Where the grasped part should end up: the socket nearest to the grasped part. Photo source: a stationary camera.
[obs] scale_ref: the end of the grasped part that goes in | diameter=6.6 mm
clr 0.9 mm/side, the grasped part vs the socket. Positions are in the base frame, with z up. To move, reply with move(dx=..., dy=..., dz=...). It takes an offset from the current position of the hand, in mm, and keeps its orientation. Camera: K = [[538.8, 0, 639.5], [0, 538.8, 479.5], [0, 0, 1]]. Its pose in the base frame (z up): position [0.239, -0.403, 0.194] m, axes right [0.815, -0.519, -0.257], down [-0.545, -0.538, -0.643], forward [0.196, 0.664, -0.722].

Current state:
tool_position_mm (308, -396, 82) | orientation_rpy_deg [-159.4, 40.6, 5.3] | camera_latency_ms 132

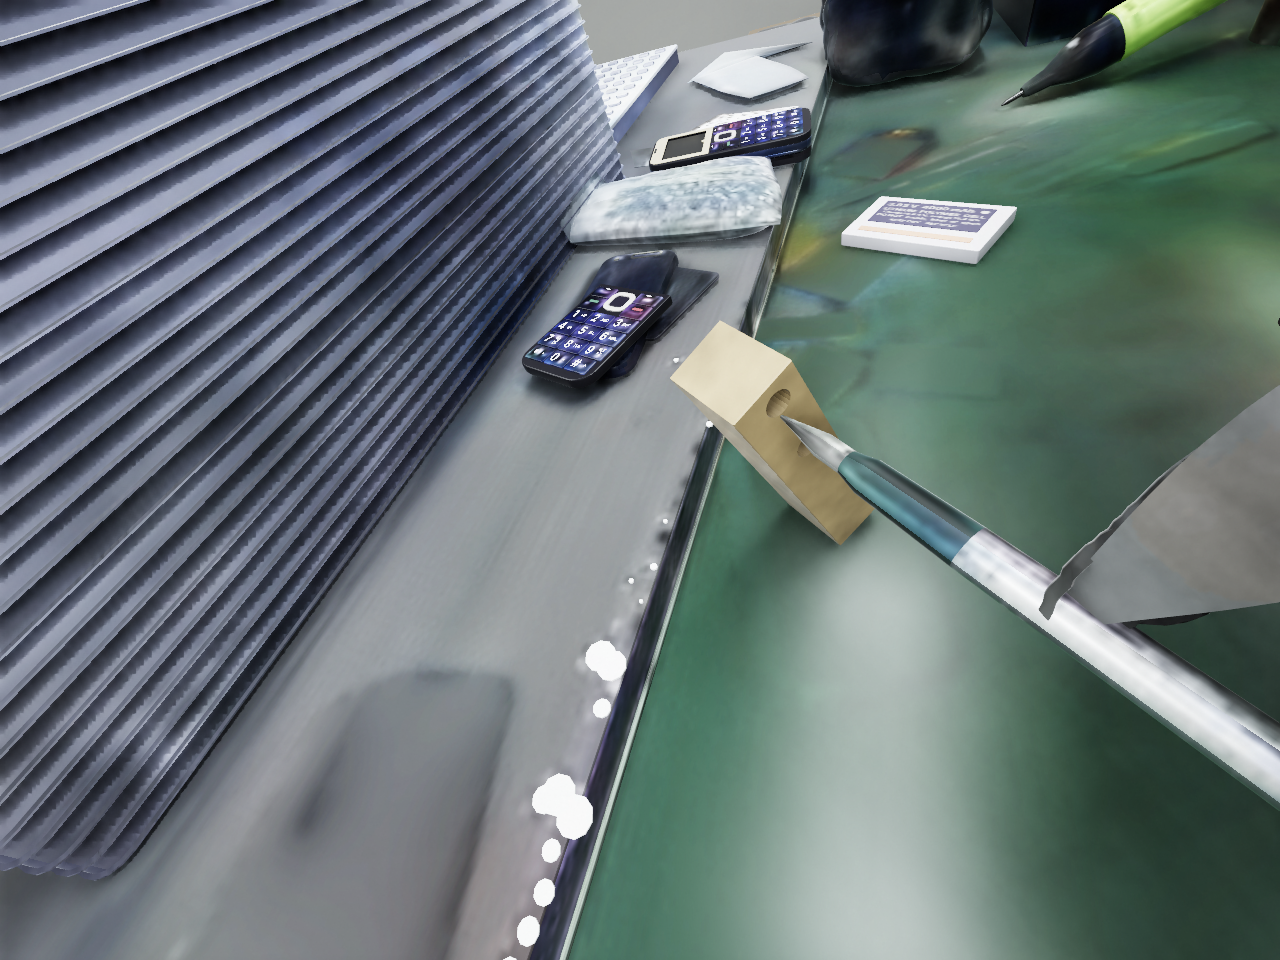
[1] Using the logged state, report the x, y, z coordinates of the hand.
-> (308, -396, 82)
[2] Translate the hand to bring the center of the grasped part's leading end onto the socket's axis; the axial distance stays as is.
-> move(dx=1, dy=0, dz=3)
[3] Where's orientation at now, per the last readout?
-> [-159.4, 40.6, 5.3]
